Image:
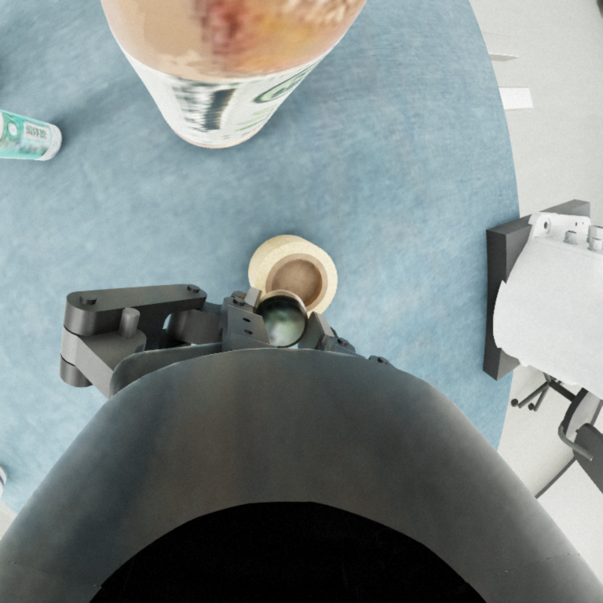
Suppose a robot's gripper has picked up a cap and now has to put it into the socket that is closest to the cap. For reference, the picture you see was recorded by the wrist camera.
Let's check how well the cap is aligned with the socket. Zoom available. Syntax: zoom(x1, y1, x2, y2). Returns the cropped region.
zoom(180, 210, 340, 370)
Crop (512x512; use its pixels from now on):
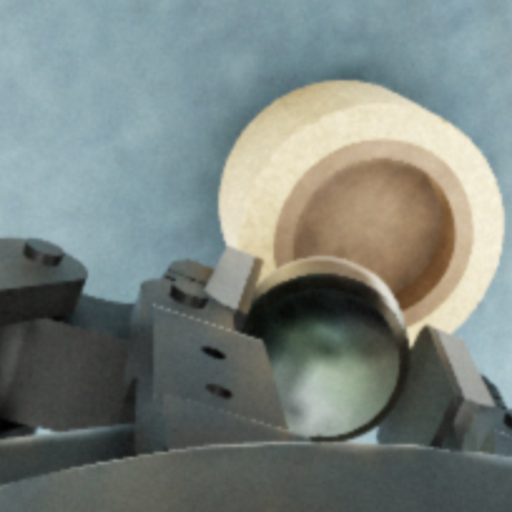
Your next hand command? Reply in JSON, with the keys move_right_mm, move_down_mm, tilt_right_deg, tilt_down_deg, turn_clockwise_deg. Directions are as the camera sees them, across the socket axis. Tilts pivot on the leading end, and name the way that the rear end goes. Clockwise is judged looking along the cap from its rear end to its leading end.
{"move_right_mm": 14.4, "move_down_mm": -12.0, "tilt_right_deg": 12, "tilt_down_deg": 5, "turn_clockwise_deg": 0}
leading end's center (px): [320, 338]
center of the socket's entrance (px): [376, 241]
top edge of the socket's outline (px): [375, 158]
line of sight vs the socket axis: 23°
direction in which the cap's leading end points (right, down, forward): [-0.08, -0.27, 0.96]
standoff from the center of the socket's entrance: 15 mm
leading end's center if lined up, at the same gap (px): [399, 267]
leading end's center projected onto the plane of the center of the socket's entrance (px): [303, 307]
